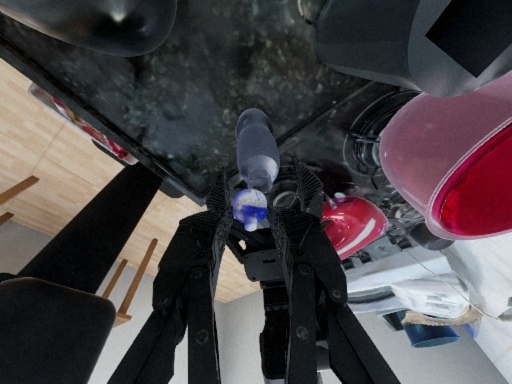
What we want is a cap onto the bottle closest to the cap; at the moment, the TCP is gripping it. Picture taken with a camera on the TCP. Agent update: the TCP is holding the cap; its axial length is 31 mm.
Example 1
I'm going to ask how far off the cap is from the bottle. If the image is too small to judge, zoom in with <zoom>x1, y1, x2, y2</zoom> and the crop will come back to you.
<zoom>200, 150, 300, 250</zoom>
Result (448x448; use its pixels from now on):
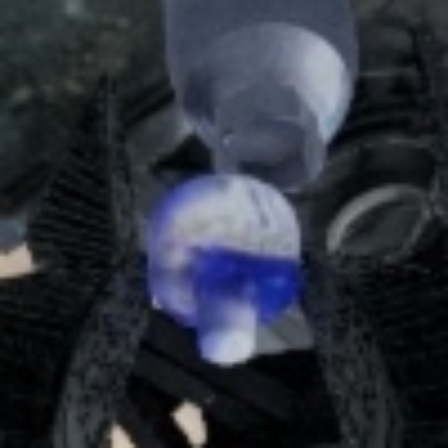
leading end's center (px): (224, 230)
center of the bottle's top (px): (268, 158)
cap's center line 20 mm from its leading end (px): (225, 301)
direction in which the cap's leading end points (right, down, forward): [-0.04, -0.61, 0.79]
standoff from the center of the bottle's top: 18 mm
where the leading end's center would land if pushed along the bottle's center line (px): (221, 175)
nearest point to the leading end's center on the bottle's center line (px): (274, 212)
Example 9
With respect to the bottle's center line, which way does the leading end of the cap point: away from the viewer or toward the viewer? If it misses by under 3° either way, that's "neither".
neither
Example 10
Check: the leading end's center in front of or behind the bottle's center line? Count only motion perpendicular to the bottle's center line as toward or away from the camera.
behind
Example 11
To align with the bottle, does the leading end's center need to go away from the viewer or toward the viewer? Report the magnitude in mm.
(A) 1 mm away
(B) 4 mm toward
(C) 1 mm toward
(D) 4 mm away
B
